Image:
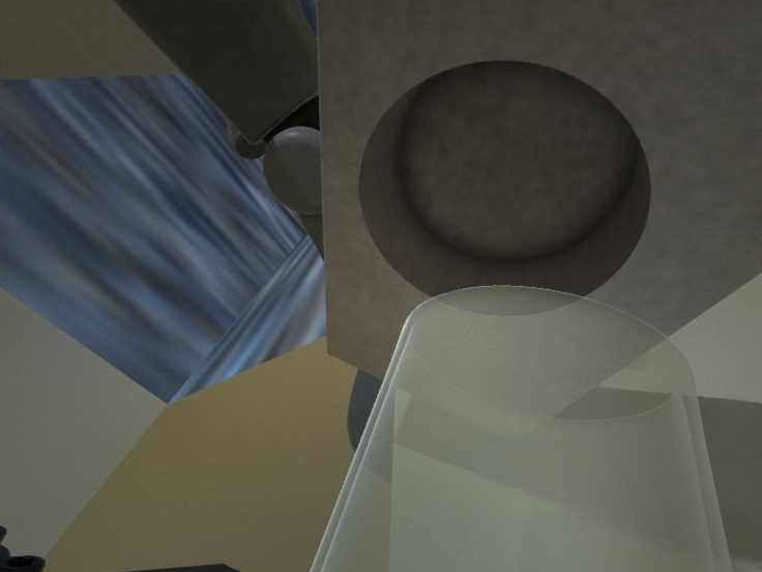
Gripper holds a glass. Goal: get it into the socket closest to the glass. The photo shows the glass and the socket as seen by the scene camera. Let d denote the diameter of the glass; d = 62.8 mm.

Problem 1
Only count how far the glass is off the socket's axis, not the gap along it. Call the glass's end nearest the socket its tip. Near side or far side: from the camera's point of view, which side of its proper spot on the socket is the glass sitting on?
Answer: Far side
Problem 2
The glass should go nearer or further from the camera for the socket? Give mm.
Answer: Nearer, 27.5 mm.
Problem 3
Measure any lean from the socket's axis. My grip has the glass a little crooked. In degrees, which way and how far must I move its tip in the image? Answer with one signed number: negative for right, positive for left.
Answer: -3°
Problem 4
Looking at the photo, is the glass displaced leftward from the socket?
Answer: No
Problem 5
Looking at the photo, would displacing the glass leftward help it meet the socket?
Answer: Yes
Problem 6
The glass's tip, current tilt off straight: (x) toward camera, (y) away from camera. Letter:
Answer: x
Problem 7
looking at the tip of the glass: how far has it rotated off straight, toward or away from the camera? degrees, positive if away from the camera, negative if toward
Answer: -7°
